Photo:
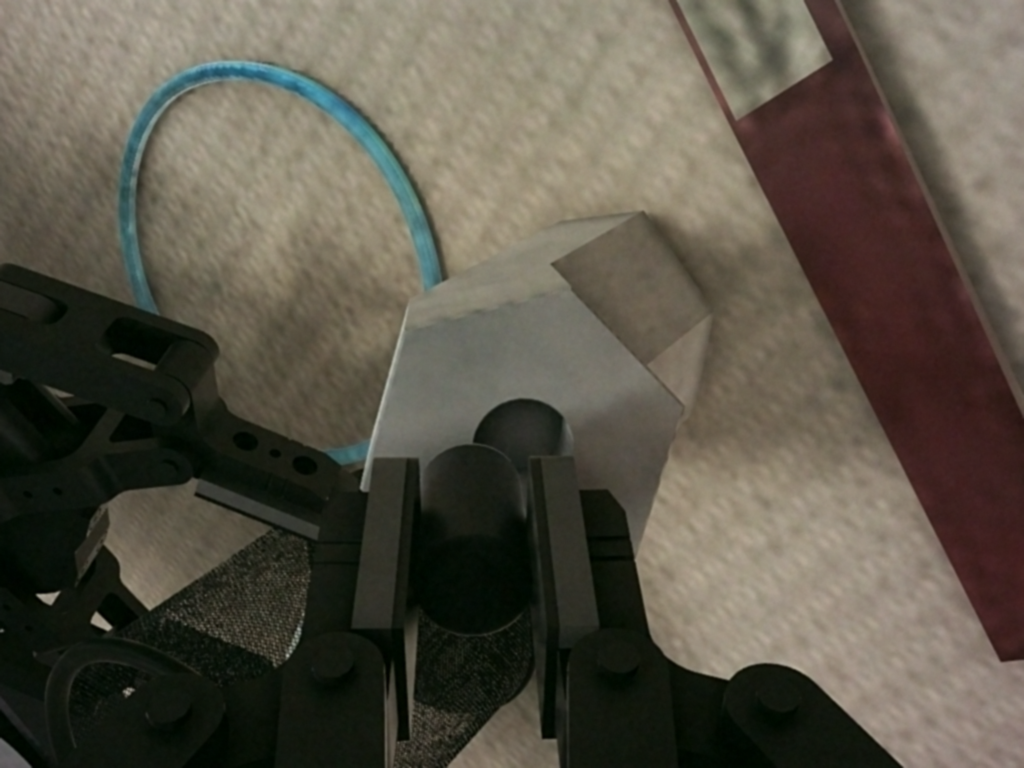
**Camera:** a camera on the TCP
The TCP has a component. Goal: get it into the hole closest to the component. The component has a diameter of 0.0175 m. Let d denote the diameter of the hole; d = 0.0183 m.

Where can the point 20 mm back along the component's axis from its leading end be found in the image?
[472, 548]
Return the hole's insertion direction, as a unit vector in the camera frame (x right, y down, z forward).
[-0.06, -0.20, 0.98]
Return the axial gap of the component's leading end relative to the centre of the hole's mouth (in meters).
0.0101
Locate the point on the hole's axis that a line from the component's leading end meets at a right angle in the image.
[527, 463]
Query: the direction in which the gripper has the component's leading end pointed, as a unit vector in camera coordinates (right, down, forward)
[-0.05, -0.41, 0.91]
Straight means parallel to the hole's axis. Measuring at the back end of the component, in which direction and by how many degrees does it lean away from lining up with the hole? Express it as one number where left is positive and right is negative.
+3°
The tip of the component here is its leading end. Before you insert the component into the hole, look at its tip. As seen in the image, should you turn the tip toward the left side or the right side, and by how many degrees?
The left side, 3 degrees
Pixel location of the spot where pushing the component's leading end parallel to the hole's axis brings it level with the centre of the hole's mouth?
[468, 469]
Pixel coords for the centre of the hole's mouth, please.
[523, 448]
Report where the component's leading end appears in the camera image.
[470, 485]
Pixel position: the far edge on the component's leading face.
[479, 528]
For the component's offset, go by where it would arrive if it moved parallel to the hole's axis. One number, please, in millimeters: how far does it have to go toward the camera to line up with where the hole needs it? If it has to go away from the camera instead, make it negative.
+2.0 mm
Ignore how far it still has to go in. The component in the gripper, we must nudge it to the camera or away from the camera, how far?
To the camera, 2.0 mm.
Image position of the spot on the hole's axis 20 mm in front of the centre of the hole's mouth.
[532, 479]
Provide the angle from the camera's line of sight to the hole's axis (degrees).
16
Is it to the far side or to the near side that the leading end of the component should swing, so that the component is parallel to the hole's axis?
Far side
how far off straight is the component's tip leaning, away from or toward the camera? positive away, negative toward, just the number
-12°
